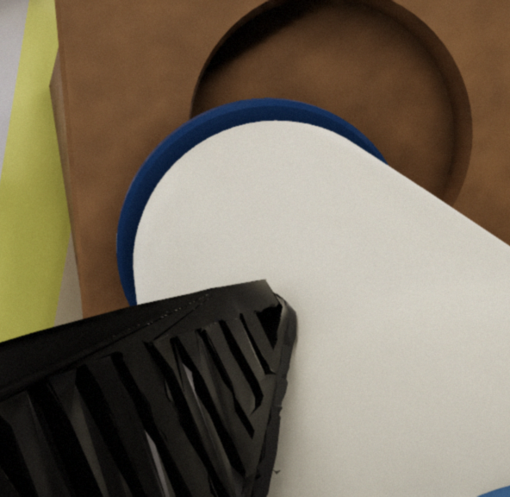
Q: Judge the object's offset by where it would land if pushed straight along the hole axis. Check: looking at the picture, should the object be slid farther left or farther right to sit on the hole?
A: Farther right

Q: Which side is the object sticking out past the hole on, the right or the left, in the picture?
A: left

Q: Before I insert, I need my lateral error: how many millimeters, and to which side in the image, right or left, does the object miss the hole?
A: 15.8 mm, left

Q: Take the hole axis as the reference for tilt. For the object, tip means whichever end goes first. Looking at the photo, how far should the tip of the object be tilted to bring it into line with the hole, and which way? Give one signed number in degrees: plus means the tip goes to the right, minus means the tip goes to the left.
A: 7.1°

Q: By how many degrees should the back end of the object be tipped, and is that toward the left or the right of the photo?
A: 7.1°, toward the left.

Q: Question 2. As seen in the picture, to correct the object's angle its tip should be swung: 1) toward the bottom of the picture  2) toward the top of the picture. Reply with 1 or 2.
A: 1

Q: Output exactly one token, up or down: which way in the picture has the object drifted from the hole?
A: down
